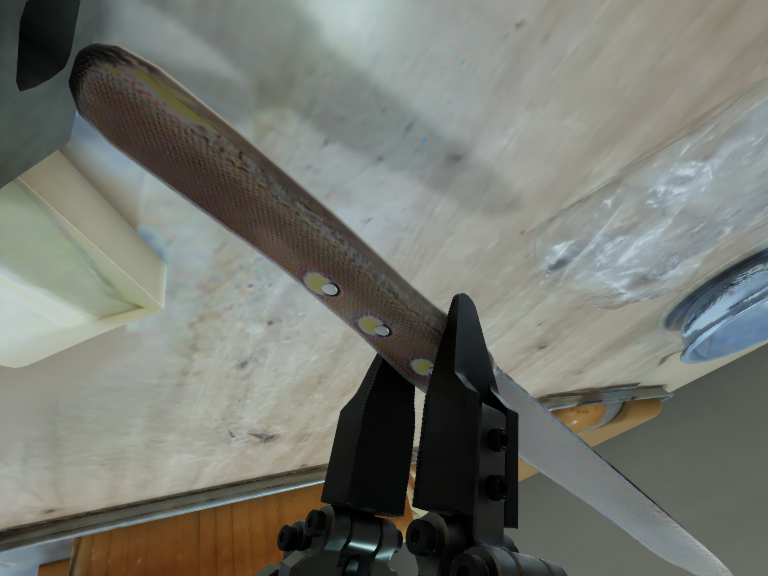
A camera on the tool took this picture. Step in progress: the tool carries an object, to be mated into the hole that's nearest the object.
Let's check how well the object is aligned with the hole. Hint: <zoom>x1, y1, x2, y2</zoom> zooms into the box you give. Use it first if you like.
<zoom>0, 0, 440, 440</zoom>
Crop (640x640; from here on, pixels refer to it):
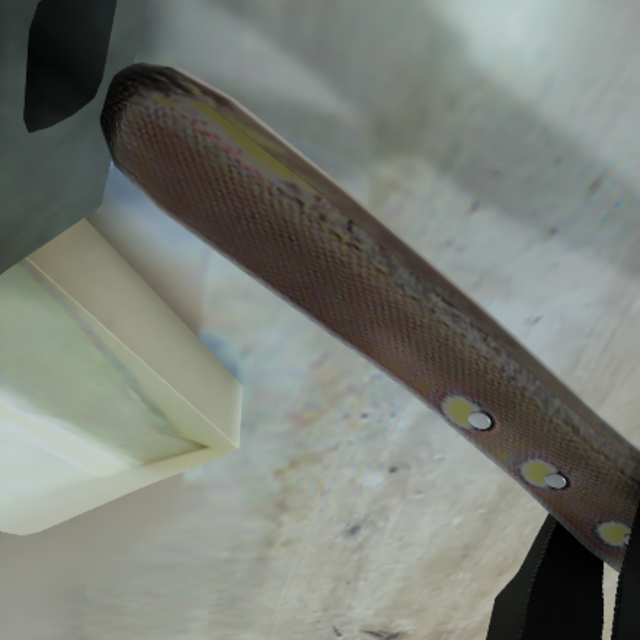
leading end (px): (120, 95)
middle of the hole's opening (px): (70, 57)
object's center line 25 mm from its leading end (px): (273, 218)
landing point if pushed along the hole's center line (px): (83, 64)
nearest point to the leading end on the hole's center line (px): (108, 89)
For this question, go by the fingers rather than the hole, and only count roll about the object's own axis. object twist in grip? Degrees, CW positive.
+7°
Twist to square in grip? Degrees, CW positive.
-7°
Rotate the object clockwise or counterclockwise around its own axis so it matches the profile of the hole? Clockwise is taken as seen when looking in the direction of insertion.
counterclockwise
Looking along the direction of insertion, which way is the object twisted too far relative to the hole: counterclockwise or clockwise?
clockwise
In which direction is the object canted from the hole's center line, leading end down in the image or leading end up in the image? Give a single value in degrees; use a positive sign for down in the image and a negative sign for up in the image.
1
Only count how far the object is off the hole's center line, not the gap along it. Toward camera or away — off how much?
3.8 mm away from the camera.
